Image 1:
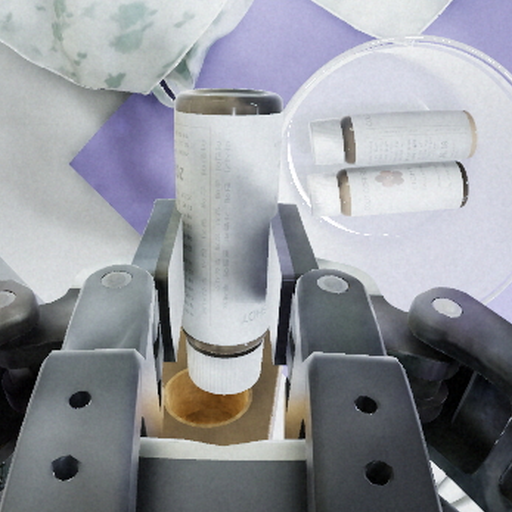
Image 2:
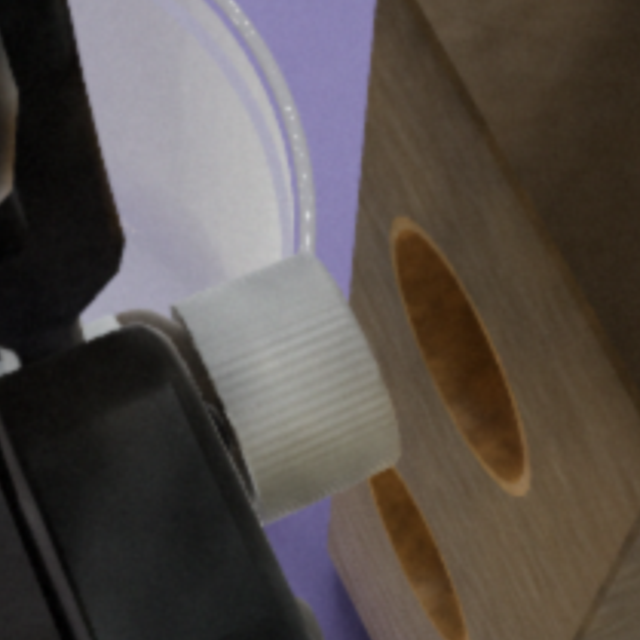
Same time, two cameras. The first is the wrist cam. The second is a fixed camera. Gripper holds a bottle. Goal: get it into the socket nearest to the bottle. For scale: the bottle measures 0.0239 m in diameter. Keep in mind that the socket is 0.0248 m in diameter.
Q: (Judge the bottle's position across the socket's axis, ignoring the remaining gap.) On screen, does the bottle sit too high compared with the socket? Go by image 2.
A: Yes

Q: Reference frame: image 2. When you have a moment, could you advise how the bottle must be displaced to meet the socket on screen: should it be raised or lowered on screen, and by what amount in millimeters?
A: Lowered, 4 mm

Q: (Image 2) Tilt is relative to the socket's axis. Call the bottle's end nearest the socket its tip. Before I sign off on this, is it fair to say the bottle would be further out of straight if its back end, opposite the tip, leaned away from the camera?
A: Yes

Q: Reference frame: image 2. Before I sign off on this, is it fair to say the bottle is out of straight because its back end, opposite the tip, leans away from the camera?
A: Yes

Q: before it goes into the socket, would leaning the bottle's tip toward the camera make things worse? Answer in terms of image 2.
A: yes

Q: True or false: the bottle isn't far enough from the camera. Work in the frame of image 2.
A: False

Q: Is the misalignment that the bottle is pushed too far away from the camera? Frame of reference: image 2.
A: Yes

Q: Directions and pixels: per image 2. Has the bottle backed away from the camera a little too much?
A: Yes
